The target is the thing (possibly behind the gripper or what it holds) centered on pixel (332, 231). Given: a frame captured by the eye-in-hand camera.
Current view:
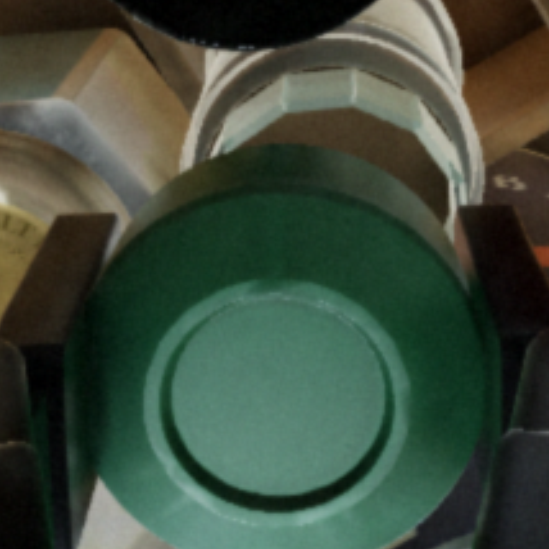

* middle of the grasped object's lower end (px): [285, 319]
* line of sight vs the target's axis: 21.2°
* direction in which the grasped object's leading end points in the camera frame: [-0.02, -0.18, 0.98]
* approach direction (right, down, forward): [-0.03, -0.17, 0.98]
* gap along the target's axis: 21 mm
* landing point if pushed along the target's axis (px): [289, 246]
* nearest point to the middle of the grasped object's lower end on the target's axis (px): [334, 302]
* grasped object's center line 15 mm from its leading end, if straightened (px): [282, 385]
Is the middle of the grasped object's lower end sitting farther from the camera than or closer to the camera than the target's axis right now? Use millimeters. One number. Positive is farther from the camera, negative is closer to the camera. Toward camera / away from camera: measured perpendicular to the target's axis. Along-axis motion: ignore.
2
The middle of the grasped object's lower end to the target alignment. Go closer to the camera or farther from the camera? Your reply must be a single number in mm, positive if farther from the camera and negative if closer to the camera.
-2
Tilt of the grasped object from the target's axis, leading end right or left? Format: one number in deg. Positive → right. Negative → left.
1.0
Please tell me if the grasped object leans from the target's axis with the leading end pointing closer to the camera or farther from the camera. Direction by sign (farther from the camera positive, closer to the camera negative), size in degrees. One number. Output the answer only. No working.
-0.3
